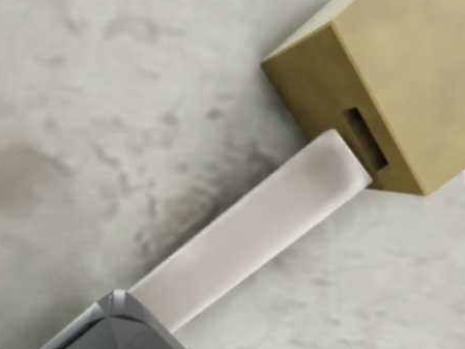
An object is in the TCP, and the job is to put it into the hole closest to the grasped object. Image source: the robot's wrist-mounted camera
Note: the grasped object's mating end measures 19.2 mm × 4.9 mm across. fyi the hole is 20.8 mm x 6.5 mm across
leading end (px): [350, 154]

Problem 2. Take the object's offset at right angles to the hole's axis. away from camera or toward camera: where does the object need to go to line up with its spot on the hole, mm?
toward camera, 8.0 mm

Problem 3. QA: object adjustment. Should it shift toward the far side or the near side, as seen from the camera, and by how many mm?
Near side, 8.0 mm

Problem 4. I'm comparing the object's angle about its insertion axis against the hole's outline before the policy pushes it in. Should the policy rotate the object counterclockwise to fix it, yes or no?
No.

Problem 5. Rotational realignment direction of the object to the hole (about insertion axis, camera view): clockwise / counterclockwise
clockwise

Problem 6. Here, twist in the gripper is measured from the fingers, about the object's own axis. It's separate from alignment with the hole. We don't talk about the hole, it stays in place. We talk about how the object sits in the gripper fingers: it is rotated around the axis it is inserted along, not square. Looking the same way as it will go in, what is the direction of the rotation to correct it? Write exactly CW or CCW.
CW

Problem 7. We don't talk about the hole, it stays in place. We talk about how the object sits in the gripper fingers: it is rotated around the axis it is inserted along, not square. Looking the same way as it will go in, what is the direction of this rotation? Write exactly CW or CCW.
CCW
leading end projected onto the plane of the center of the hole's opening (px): [354, 151]
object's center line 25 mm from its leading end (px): [274, 214]
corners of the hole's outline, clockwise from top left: [340, 110], [356, 107], [394, 174], [377, 173]
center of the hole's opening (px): [367, 142]

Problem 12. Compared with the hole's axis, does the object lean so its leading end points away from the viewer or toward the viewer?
toward

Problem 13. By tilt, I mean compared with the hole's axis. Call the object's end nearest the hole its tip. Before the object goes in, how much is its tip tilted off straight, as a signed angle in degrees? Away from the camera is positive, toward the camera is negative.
-4°
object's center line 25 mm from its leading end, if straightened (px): [275, 213]
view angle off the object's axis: 70°
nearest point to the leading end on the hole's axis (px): [363, 145]
